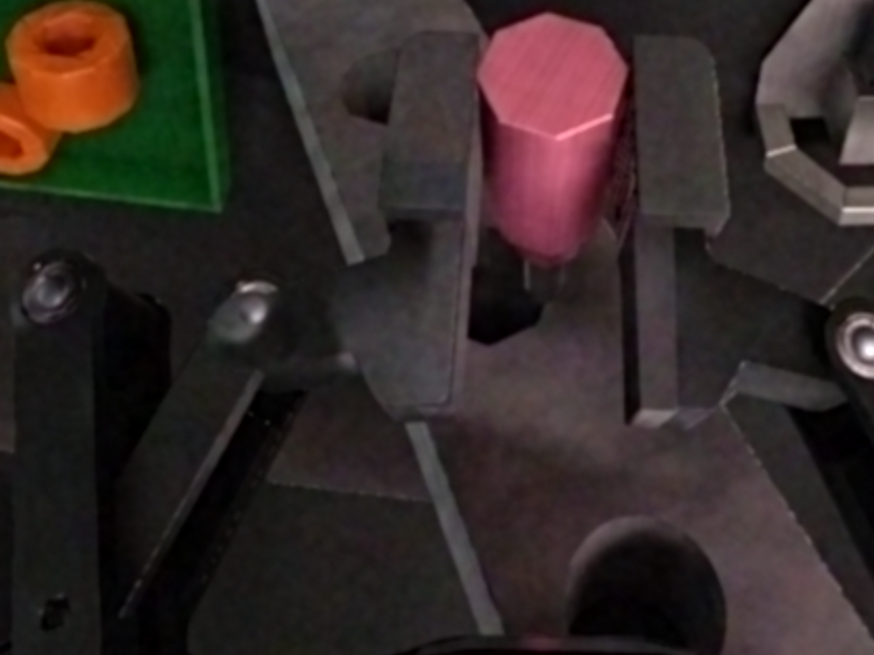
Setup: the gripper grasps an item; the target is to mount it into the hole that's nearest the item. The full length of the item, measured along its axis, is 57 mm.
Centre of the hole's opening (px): (487, 282)
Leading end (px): (544, 296)
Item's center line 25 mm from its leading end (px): (546, 220)
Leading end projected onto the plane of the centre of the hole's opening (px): (544, 299)
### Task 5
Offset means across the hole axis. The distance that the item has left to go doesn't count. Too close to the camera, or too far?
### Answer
Too close.
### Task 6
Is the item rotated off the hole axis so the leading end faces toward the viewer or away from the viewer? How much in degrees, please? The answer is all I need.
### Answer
Away, 9°
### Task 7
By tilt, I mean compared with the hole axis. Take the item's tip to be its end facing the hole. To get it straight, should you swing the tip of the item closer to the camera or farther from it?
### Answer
closer
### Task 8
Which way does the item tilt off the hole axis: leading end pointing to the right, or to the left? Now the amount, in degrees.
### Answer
0°
